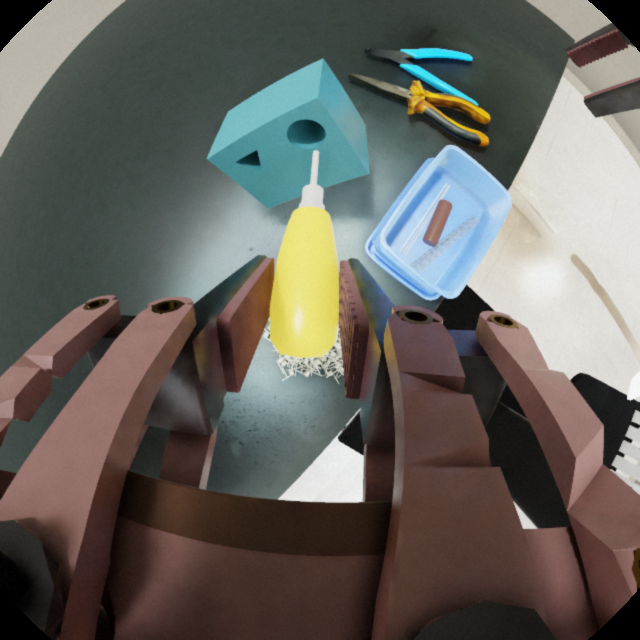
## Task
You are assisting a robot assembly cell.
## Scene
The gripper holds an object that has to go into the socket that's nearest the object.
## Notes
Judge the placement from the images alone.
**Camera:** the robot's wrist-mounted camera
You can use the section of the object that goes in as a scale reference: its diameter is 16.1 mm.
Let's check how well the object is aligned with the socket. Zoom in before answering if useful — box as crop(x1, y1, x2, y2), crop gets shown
crop(220, 80, 420, 280)
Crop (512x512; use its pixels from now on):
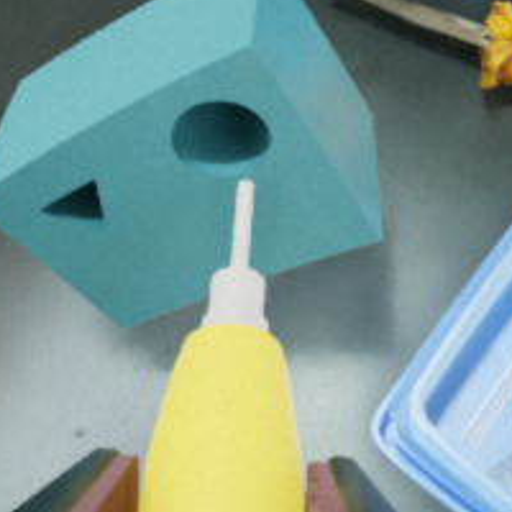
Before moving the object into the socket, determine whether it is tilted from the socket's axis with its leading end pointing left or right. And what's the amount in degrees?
Left, 1°
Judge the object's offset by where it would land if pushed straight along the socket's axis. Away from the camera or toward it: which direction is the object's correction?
Away from the camera.
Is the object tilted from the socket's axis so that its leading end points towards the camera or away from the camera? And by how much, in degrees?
Towards, 5°
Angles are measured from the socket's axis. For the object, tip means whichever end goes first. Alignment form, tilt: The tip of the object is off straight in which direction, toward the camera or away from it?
The tip is off straight by 5° toward the camera.
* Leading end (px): (246, 185)
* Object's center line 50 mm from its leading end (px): (228, 414)
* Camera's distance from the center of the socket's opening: 16.1 cm
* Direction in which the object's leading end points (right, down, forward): [0.05, -0.98, 0.19]
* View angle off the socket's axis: 37°
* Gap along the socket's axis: 17.6 mm
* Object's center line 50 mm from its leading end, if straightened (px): (226, 399)
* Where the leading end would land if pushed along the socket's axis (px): (251, 133)
